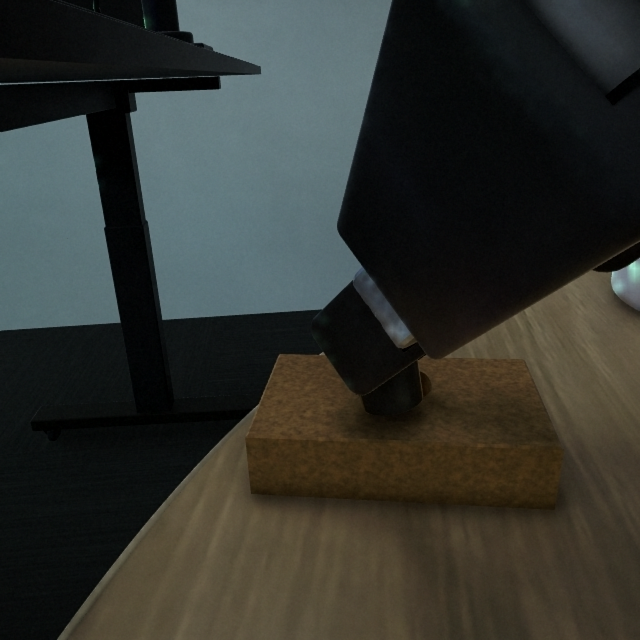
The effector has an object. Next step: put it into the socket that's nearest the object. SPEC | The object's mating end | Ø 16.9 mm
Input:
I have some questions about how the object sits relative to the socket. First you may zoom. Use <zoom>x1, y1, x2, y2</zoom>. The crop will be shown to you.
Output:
<zoom>260, 340, 450, 530</zoom>
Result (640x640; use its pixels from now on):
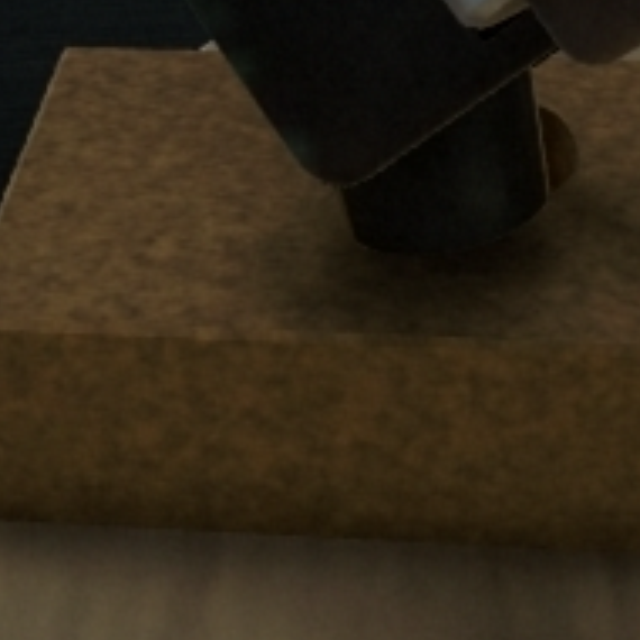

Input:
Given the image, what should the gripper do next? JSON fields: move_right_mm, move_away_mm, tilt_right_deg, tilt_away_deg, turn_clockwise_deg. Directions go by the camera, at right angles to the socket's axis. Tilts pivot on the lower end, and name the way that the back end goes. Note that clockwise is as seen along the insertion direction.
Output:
{"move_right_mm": -0.7, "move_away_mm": 15.4, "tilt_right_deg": 12, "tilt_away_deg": -8, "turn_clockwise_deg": 0}

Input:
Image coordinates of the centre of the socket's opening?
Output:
(440, 146)

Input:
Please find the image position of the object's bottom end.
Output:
(448, 210)

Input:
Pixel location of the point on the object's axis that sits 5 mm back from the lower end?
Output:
(435, 150)

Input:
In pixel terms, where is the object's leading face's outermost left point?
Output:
(347, 227)

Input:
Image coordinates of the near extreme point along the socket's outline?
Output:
(439, 219)

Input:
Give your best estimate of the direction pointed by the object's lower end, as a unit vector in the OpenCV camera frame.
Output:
[0.23, 0.94, 0.24]

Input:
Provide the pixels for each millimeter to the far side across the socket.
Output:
5.9

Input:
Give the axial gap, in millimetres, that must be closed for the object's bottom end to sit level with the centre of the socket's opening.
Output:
3.1 mm

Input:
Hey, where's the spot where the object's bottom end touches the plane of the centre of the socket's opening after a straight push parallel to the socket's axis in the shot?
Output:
(447, 245)
